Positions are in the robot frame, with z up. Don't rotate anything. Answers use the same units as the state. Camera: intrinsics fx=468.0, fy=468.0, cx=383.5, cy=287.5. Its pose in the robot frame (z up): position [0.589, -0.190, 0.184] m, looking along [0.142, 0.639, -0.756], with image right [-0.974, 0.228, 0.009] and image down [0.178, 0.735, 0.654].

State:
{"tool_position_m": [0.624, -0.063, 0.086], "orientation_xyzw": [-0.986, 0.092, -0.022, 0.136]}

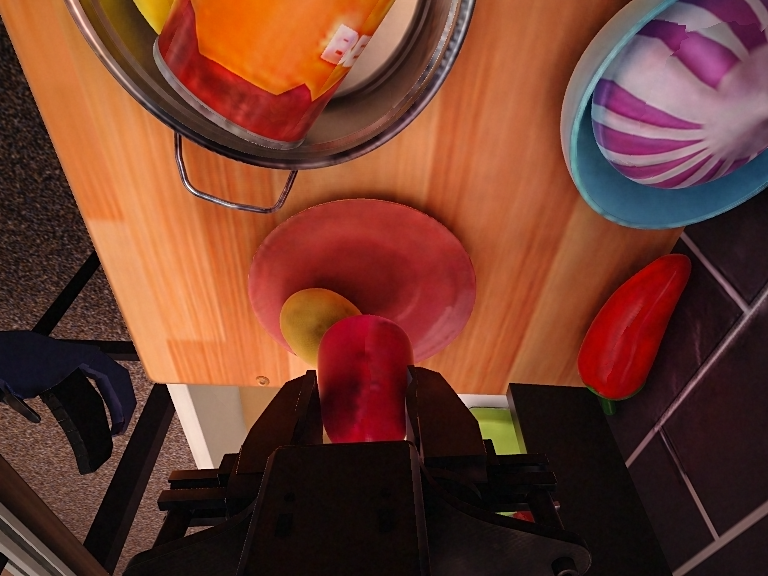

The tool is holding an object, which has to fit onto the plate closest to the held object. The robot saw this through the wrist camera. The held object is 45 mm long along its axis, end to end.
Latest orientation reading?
[-0.986, 0.092, -0.022, 0.136]

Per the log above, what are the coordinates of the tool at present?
[0.624, -0.063, 0.086]

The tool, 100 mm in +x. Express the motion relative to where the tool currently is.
[0.100, 0.000, 0.000]

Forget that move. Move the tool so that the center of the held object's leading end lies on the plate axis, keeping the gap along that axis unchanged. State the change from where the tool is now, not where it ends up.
[0.001, -0.005, 0.000]
